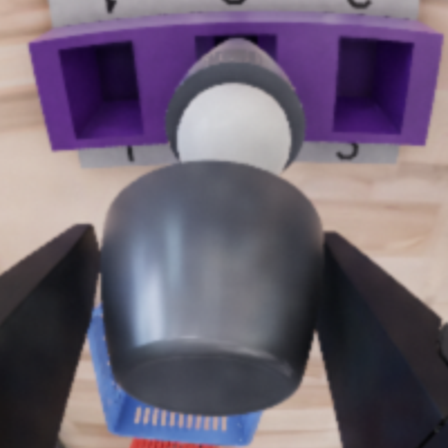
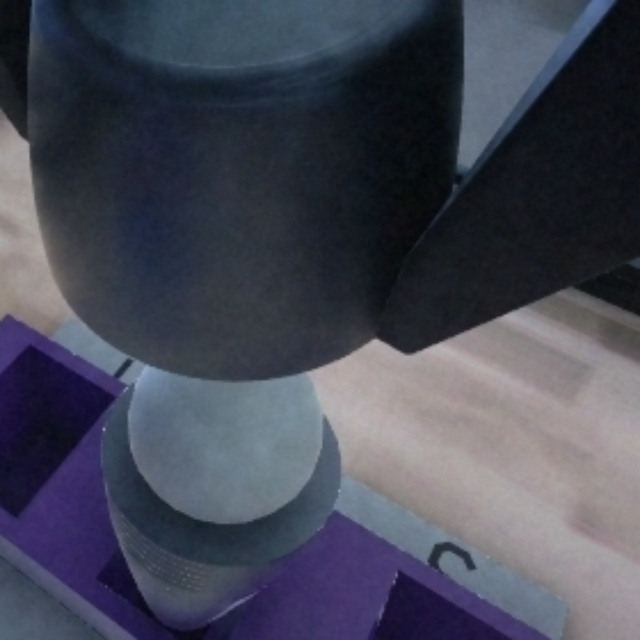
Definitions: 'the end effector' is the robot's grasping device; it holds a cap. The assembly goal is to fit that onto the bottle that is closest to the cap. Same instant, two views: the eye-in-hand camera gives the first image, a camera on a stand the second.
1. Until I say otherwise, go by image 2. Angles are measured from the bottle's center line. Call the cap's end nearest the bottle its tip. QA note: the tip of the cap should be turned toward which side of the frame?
Left

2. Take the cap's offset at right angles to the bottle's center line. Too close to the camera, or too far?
Too far.

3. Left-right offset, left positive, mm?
4.0 mm

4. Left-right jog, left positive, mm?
-4.0 mm

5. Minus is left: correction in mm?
4.0 mm

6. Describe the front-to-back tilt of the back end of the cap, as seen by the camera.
Leaning toward the camera
